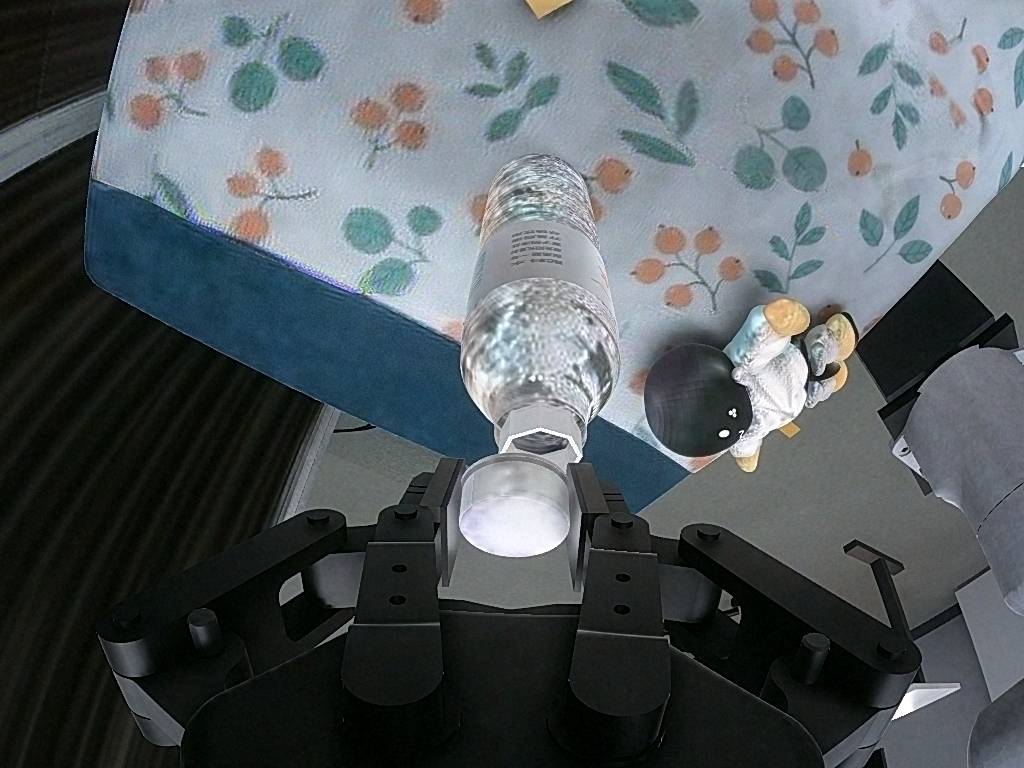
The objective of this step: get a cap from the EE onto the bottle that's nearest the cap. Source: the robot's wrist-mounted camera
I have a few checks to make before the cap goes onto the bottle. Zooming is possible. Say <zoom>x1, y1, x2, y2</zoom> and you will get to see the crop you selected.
<zoom>410, 360, 610, 560</zoom>
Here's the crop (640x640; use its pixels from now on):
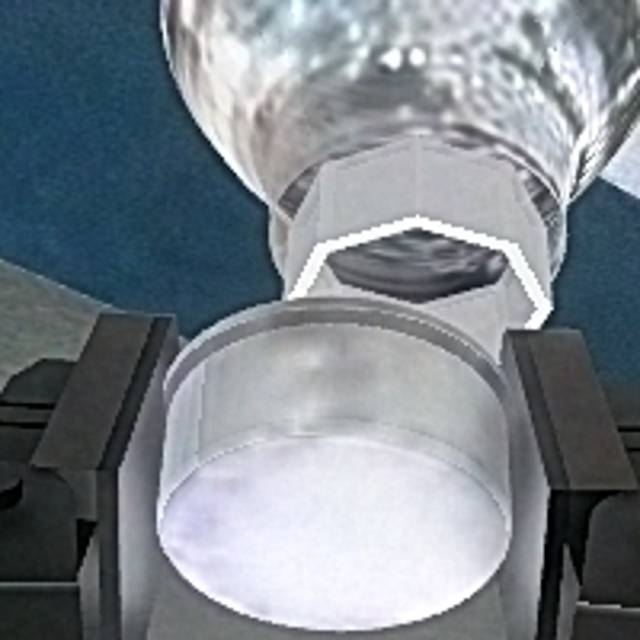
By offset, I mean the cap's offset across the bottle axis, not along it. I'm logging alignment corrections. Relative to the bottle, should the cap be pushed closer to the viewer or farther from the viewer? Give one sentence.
It should be pushed farther from the viewer.
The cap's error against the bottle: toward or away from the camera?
Toward
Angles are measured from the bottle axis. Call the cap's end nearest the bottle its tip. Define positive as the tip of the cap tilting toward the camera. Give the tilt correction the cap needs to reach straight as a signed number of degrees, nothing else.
1.7
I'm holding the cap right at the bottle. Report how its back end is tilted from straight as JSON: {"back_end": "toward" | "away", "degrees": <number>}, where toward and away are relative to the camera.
{"back_end": "toward", "degrees": 1.7}
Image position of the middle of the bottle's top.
(417, 310)
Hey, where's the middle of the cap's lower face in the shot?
(337, 414)
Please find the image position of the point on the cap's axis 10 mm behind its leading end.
(334, 505)
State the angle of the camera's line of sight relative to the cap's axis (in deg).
50.9
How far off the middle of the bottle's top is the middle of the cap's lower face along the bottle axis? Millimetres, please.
15.2 mm
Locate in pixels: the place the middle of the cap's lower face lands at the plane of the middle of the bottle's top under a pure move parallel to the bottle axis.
(342, 287)
